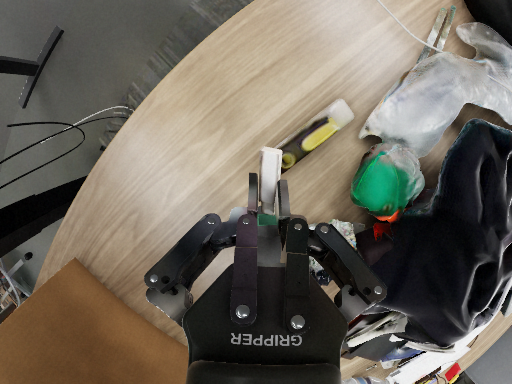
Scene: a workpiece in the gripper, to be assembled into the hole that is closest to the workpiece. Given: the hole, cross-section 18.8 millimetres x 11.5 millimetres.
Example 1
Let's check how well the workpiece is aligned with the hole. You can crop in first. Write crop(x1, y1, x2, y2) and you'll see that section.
crop(210, 140, 310, 240)
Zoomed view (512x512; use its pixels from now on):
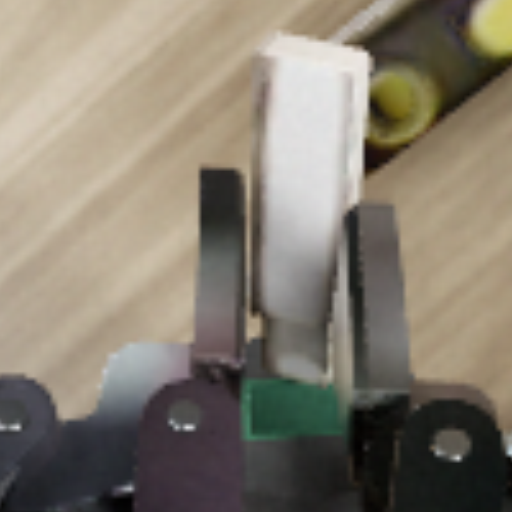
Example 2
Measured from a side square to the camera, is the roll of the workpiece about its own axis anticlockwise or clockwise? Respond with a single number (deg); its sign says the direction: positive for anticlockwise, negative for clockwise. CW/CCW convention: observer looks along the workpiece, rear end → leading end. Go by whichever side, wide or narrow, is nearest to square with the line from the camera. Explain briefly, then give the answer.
Across its leading end, its midline runs from (265, 361) to (331, 381)
Square to the camera, that would run from (262, 369) to (333, 373)
So it's rolled about 19° clockwise
Final answer: -19
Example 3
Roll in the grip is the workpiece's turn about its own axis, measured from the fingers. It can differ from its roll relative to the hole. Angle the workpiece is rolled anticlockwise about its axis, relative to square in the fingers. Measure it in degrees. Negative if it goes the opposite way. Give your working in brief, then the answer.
Across its leading end, its midline runs from (265, 361) to (331, 381)
Square in the fingers, that would run from (262, 370) to (333, 372)
So it's rolled about 21° clockwise
Final answer: -21
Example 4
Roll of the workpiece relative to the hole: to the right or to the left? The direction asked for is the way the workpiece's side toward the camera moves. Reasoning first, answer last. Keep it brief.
Across its leading end, its midline runs from (265, 361) to (331, 381)
Matched to the hole, that would run from (262, 371) to (333, 371)
So it's rolled about 24° to the left
Final answer: left
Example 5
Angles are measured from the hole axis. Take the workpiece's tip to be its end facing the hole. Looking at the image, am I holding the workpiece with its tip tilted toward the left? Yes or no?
Yes
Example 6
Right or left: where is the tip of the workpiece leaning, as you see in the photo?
left
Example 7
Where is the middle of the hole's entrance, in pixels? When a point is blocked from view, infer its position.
(306, 407)
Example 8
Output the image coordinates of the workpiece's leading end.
(298, 371)
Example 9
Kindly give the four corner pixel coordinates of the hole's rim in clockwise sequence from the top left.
(249, 385), (360, 381), (366, 430), (250, 434)
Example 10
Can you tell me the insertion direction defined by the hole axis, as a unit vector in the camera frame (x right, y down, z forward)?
[0.03, 0.79, 0.61]
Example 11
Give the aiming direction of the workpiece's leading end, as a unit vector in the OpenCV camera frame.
[-0.01, 0.78, 0.63]
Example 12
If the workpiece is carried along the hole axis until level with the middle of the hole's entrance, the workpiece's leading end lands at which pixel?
(297, 406)
